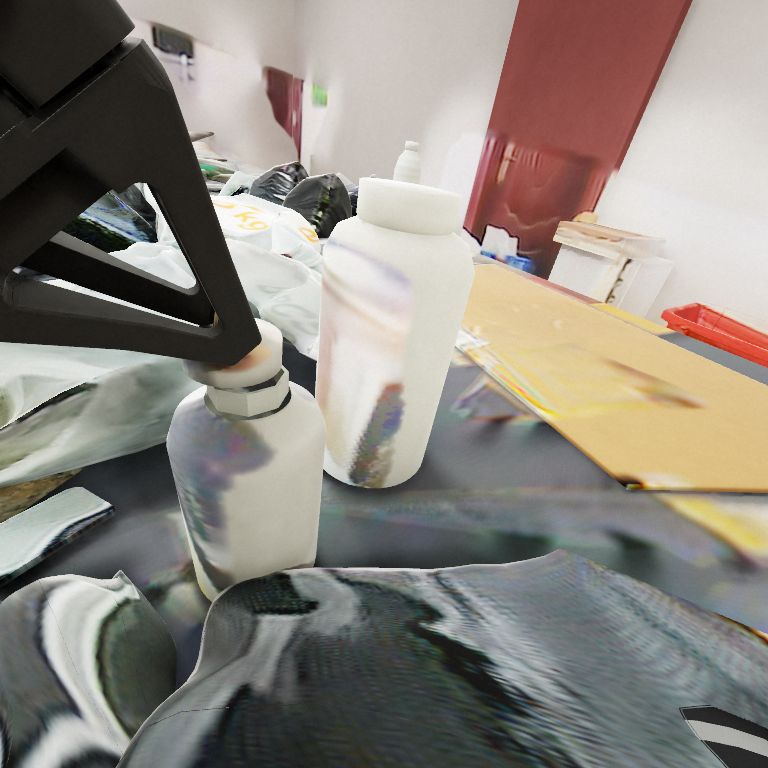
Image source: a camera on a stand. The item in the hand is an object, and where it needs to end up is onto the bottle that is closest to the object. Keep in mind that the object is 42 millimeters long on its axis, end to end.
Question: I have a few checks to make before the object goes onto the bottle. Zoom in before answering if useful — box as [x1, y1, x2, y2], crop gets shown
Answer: [130, 270, 310, 450]
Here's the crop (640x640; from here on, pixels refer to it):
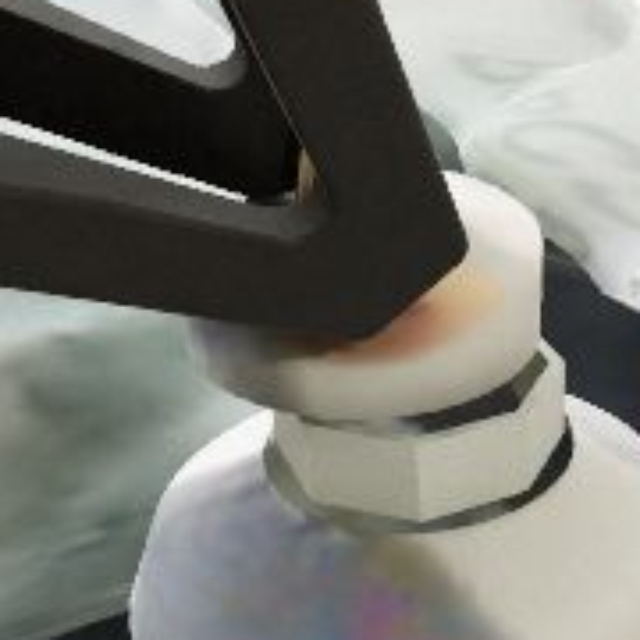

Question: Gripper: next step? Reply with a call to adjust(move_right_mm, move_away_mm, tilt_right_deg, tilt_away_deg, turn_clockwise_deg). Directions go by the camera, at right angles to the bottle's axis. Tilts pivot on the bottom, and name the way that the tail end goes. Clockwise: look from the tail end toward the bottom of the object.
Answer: adjust(4.9, -4.2, -1, 0, 0)
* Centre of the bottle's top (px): (419, 363)
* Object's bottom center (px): (370, 332)
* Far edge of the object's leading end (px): (367, 256)
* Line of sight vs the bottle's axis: 58 degrees
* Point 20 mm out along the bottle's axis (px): (408, 203)
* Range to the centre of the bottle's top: 15.7 cm
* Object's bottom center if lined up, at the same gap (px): (418, 349)
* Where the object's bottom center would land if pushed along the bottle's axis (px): (372, 346)
